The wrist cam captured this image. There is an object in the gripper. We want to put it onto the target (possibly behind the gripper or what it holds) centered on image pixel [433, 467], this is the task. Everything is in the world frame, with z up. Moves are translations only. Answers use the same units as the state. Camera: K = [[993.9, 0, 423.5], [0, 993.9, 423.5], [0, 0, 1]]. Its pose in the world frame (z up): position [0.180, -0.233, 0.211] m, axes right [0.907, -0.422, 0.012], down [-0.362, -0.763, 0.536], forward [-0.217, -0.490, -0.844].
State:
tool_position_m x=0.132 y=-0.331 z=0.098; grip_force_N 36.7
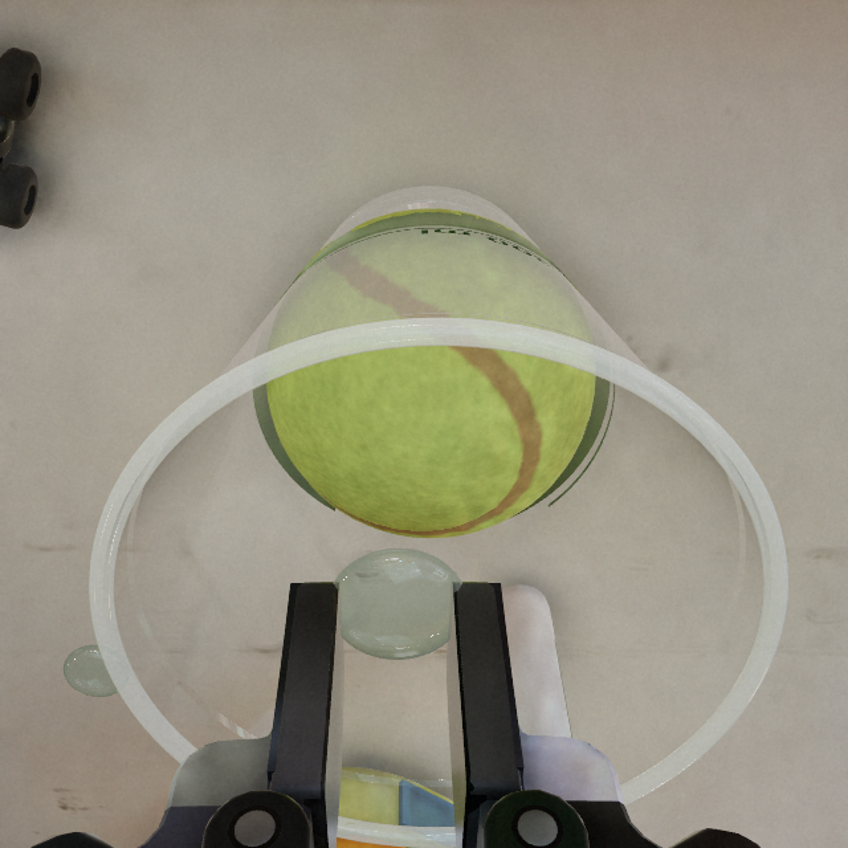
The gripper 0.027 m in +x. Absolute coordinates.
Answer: x=0.159 y=-0.331 z=0.098
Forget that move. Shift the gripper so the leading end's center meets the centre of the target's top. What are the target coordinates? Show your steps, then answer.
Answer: Now at x=0.132 y=-0.331 z=0.098
Move by x=0.008 y=0.002 z=-0.025
x: 0.132 + 0.008 = 0.140
y: -0.331 + 0.002 = -0.329
z: 0.098 - 0.025 = 0.073
Answer: x=0.140 y=-0.329 z=0.073
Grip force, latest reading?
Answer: 36.7 N
